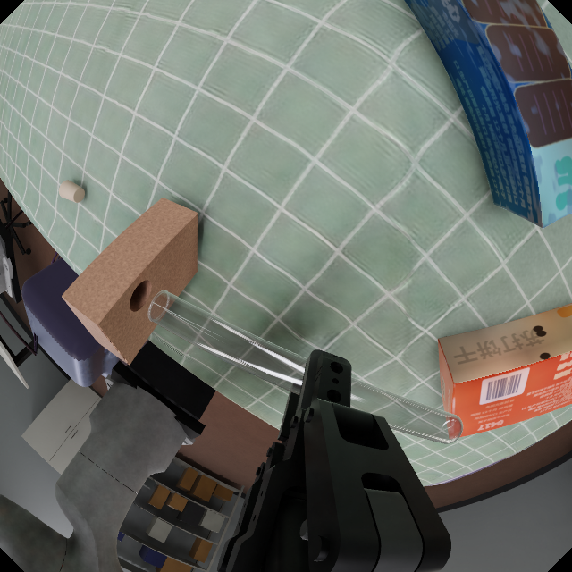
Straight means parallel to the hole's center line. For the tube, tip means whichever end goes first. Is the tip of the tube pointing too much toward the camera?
No
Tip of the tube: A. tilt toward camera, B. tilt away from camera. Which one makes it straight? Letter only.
A
